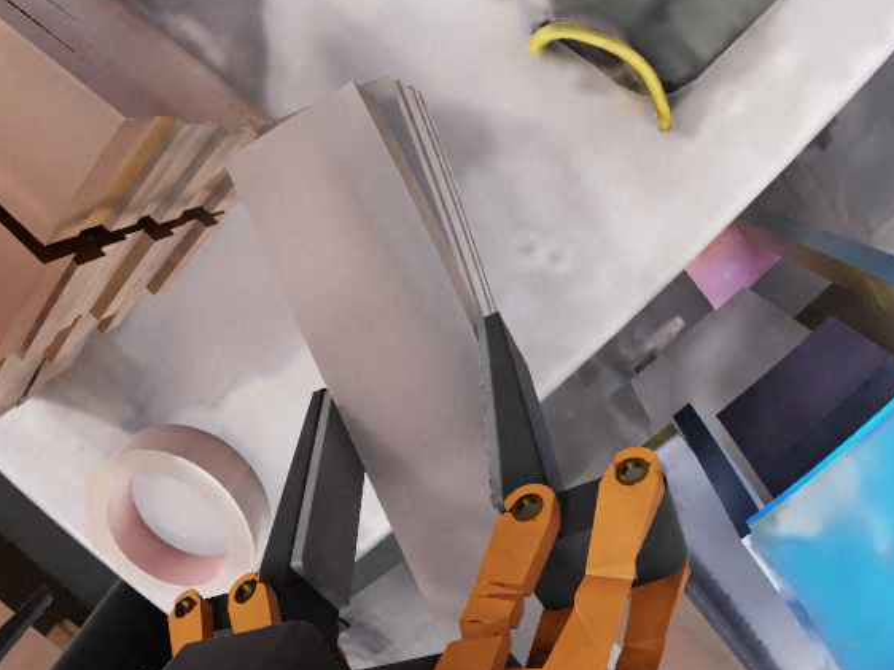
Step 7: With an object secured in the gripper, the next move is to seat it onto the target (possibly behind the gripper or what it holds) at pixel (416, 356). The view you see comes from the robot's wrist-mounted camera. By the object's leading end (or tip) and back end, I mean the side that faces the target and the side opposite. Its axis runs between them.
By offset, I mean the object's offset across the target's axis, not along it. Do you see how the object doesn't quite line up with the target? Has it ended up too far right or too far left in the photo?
It's ended up too far right.

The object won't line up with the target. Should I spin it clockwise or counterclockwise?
Spin it 8° clockwise.

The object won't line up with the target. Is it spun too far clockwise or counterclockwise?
It's spun 8° too far counterclockwise.

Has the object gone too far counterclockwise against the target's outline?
Yes

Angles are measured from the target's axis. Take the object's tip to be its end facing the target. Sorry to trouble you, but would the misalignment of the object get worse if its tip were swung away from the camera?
Yes

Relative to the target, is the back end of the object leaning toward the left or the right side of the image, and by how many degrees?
Toward the left side, 11 degrees

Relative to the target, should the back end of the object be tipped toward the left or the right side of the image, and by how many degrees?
Toward the right side, 11 degrees

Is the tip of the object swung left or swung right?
It's swung right.

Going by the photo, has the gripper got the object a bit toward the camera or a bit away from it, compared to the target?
A bit away from the camera, 1.2 mm.

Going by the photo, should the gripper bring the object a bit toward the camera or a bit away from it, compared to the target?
A bit toward the camera, 1.2 mm.
